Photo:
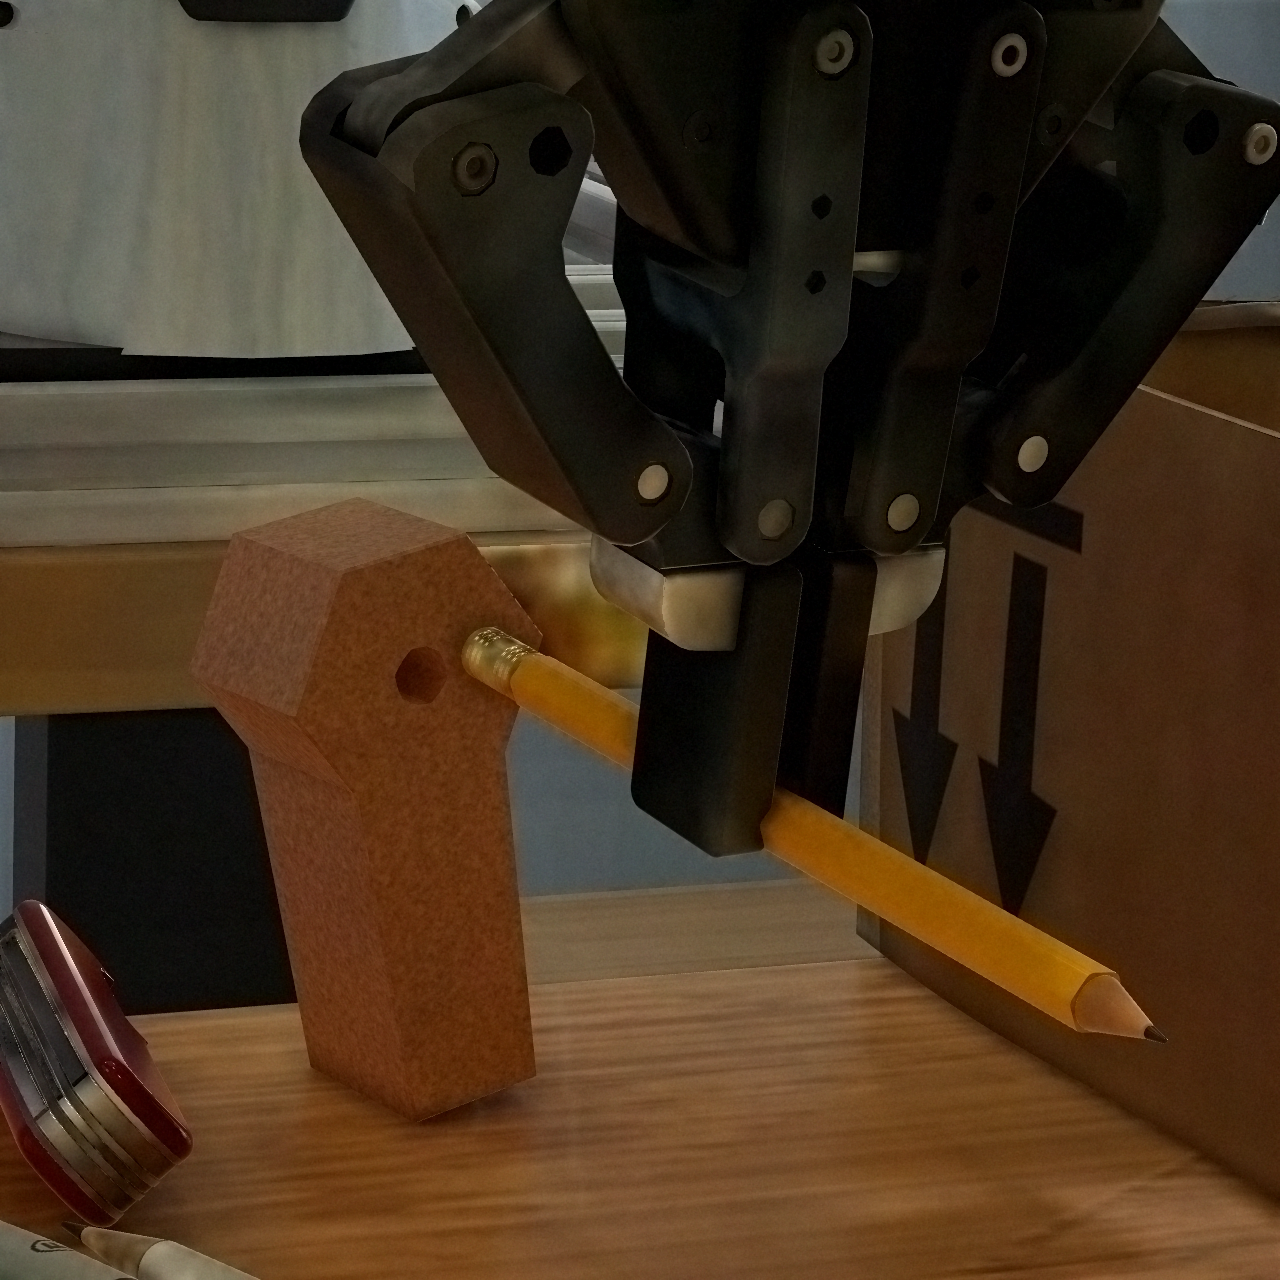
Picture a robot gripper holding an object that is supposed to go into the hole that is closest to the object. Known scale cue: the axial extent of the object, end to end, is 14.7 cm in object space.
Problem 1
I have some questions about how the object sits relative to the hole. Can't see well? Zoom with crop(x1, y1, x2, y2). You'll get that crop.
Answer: crop(370, 490, 660, 780)
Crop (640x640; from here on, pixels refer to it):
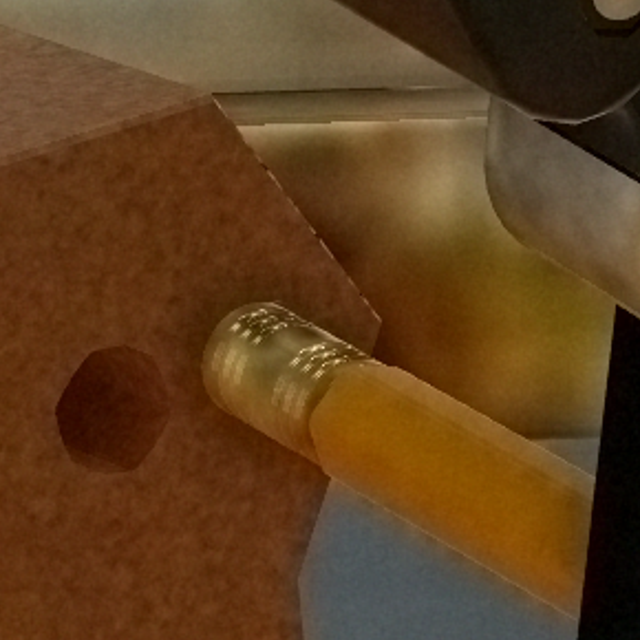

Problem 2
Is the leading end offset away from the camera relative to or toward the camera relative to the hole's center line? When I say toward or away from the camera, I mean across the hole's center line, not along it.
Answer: toward

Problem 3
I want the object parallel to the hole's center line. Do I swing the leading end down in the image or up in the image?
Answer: down

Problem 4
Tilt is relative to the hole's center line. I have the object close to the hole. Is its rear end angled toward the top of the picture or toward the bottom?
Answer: Bottom

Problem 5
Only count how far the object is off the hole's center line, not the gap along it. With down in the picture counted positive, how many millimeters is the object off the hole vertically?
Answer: -6.3 mm

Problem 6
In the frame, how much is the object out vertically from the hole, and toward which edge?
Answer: 6.3 mm, toward the top edge

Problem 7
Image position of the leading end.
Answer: (253, 355)

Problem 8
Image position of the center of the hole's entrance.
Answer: (113, 410)

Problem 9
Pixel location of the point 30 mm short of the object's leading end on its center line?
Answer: (508, 502)

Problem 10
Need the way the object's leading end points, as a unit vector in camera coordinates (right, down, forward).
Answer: [-0.53, -0.29, 0.80]

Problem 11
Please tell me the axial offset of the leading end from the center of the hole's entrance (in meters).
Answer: 0.0161 m

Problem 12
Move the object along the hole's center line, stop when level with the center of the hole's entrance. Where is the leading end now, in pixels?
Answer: (114, 304)

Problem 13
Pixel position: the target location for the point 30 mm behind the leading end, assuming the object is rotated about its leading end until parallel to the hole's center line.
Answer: (528, 456)
